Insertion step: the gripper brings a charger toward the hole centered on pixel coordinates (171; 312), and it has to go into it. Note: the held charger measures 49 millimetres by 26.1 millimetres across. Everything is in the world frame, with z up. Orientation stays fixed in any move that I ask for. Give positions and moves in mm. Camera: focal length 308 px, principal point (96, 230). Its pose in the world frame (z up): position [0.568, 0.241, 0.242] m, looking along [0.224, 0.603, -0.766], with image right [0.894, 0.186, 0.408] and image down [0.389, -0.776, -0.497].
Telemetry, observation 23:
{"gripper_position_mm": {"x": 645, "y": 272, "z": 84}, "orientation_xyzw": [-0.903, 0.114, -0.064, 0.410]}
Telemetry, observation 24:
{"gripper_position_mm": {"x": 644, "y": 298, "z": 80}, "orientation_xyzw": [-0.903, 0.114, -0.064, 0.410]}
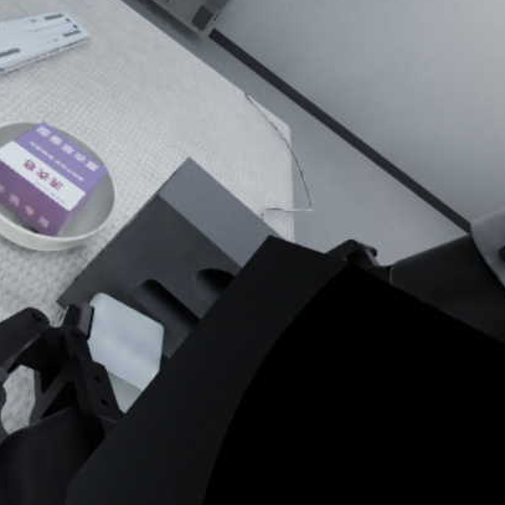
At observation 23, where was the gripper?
{"x": 645, "y": 272, "z": 84}
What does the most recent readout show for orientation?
[-0.903, 0.114, -0.064, 0.410]
